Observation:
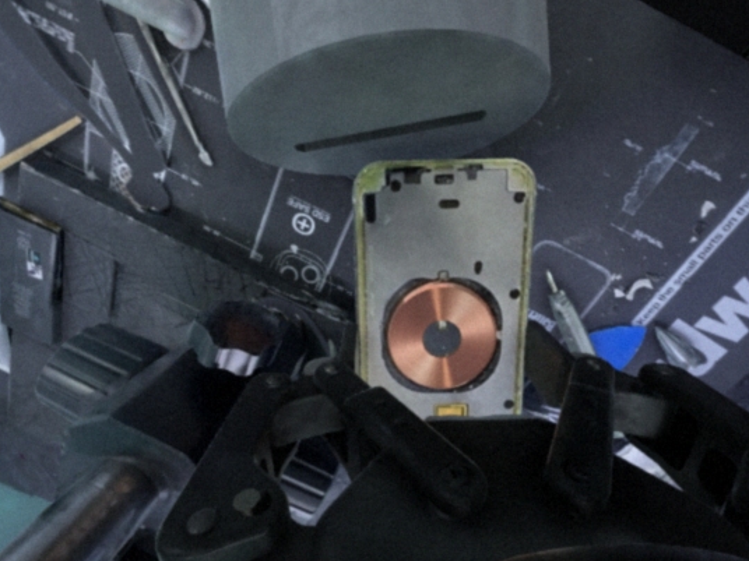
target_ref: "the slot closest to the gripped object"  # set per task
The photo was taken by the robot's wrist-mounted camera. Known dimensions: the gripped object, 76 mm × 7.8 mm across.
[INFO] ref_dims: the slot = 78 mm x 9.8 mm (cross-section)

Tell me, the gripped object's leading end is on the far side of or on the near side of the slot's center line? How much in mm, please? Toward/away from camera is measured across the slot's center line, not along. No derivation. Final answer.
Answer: Far side, 3.9 mm
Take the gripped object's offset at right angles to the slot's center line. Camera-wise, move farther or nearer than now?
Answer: Nearer
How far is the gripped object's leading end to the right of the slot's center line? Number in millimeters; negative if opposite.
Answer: 22.3
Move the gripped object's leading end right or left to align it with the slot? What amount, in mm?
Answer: Left, 22.3 mm
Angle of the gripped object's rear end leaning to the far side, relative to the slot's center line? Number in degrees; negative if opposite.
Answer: 5
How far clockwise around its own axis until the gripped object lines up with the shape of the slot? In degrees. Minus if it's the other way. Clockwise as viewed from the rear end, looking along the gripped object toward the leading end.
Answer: -9
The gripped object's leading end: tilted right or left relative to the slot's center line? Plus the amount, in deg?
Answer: Right, 6°
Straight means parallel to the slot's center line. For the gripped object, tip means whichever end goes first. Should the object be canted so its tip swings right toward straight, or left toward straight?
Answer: Left
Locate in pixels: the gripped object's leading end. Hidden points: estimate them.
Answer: (444, 160)
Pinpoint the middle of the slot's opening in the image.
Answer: (386, 132)
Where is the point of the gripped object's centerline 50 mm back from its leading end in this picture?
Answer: (442, 281)
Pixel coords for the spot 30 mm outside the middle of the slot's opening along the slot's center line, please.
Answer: (394, 208)
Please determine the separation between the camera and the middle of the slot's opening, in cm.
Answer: 15.9 cm
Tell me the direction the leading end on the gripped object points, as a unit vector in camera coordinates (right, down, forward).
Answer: [-0.02, -0.98, -0.20]
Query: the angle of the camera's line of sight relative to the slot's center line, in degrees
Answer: 70°
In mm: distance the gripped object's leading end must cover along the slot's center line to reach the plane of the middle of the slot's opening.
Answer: 12.9 mm
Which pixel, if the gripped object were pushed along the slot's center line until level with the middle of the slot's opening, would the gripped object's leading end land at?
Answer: (441, 127)
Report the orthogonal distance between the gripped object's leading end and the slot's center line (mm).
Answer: 22.6 mm
